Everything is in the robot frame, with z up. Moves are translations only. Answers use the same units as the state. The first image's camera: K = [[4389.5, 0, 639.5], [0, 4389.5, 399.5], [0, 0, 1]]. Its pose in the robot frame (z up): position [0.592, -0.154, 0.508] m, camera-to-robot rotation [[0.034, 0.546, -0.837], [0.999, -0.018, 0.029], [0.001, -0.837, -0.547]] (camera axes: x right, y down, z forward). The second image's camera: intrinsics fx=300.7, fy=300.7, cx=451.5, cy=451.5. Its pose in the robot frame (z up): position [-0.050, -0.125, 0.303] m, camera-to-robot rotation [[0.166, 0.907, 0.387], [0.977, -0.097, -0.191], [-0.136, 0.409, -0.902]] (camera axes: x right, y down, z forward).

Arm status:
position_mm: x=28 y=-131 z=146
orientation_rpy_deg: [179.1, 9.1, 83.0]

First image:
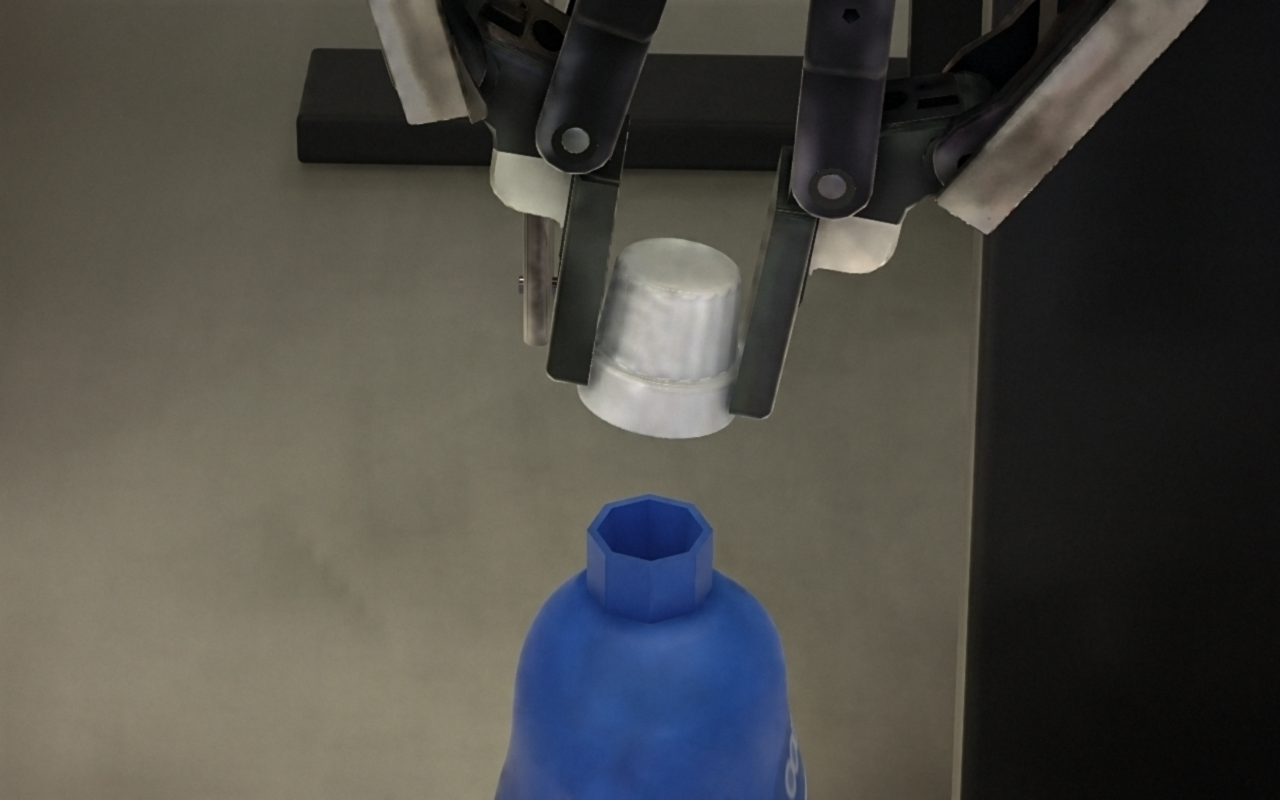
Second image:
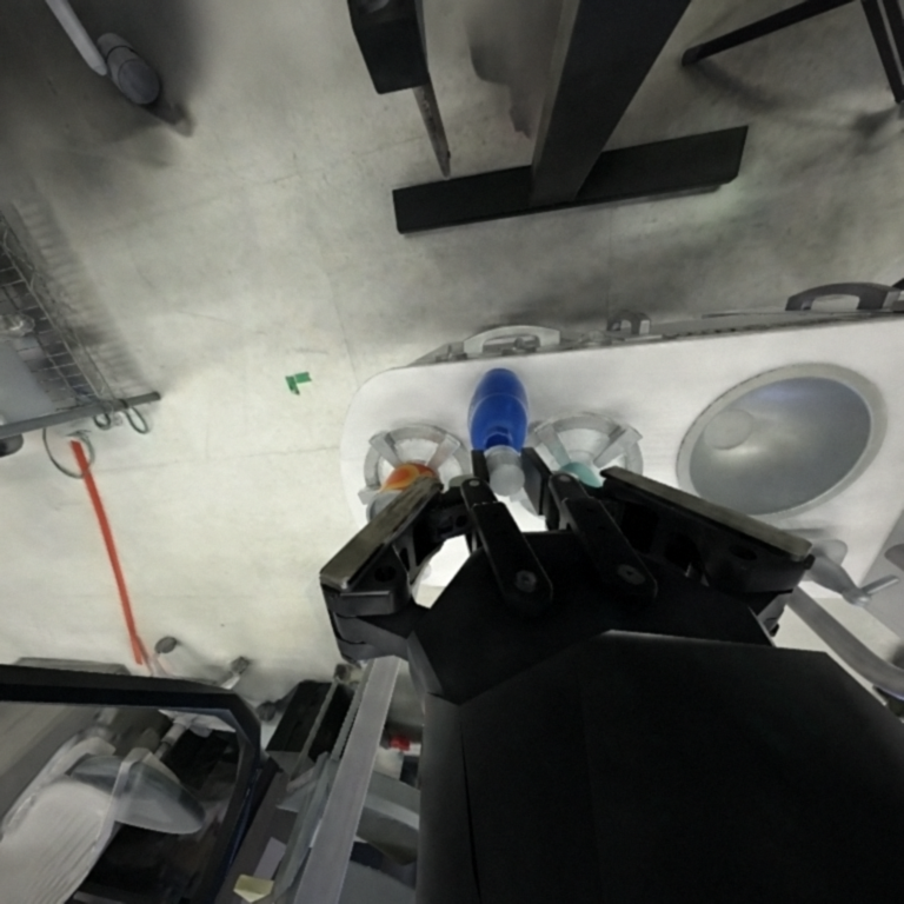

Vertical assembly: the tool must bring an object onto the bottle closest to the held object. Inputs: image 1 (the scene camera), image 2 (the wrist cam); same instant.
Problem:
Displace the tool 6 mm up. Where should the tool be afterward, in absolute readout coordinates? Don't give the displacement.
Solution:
x=28 y=-131 z=152

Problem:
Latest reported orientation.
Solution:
[179.1, 9.1, 83.0]

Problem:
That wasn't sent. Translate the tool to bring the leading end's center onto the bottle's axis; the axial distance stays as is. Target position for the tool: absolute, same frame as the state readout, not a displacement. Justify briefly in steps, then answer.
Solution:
Now at x=28 y=-131 z=146
Move by x=-2 y=-1 z=0
x: 28 - 2 = 26
y: -131 - 1 = -132
z: 146 + 0 = 146
Answer: x=26 y=-132 z=146
